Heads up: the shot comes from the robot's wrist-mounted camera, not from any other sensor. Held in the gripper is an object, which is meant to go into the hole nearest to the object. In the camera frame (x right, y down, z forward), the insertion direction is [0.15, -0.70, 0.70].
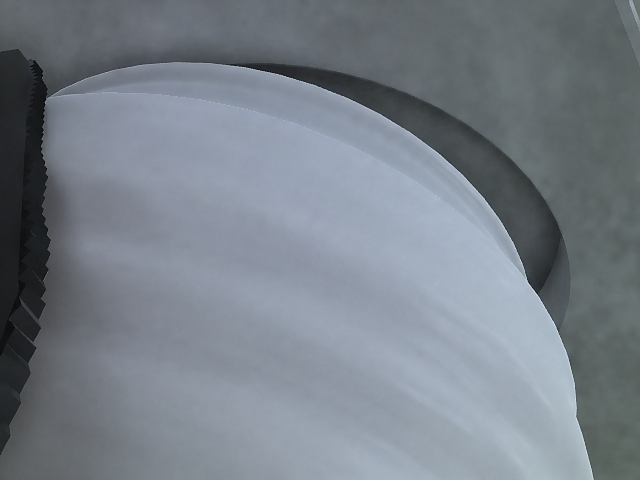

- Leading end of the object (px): (250, 304)
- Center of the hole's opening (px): (295, 293)
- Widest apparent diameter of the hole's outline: 538 px
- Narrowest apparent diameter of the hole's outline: 355 px
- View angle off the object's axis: 51°
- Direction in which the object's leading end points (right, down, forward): [0.20, -0.66, 0.72]
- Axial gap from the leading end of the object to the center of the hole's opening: 11.1 mm
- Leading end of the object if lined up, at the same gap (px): (278, 369)
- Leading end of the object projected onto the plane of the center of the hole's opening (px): (272, 227)
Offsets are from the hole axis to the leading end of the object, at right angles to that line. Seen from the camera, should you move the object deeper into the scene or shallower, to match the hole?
Deeper
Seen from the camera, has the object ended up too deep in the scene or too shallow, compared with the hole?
Too shallow
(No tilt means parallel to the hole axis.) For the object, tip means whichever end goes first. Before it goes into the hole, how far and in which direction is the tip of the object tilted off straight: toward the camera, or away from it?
2° away from the camera
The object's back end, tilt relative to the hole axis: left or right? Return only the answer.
Left
